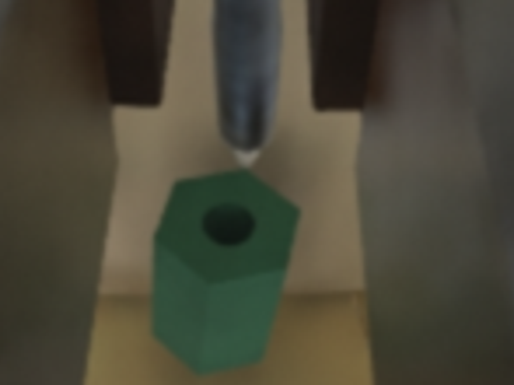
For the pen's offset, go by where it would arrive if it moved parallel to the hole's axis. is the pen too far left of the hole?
no
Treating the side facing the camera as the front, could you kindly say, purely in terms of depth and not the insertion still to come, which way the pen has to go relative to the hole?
Toward the front
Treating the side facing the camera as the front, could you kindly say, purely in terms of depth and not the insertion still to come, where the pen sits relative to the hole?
Behind it
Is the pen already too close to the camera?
No
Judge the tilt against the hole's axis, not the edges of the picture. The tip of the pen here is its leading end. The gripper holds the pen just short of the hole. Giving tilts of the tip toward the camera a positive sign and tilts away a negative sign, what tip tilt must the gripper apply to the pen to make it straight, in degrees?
+15°
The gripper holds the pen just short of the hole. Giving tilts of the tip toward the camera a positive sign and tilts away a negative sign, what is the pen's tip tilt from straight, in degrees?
-15°
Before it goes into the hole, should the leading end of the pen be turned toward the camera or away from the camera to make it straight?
toward
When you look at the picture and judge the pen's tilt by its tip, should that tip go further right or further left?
The tip should go further left.
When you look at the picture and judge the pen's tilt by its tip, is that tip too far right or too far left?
The tip is too far right.
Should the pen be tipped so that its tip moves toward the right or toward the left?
Its tip should move toward the left.
